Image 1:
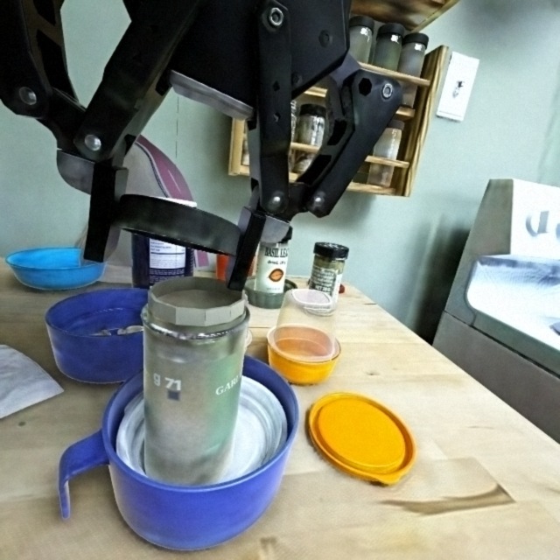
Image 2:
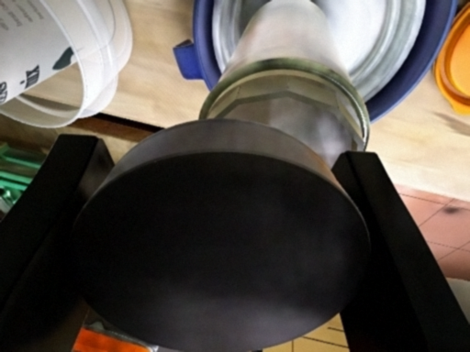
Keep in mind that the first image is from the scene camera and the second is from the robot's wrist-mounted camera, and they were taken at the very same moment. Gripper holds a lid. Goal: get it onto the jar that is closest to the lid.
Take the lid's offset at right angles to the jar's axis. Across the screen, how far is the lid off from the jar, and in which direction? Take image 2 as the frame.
9.9 mm to the left
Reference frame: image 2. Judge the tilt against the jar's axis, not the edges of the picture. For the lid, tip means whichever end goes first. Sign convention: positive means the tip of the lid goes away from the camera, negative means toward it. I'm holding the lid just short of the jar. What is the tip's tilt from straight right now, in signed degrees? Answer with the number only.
15
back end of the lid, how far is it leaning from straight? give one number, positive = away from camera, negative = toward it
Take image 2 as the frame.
-15°
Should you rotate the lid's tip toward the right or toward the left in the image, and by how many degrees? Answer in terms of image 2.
Toward the right, 11°
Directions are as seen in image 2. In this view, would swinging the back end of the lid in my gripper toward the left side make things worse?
No
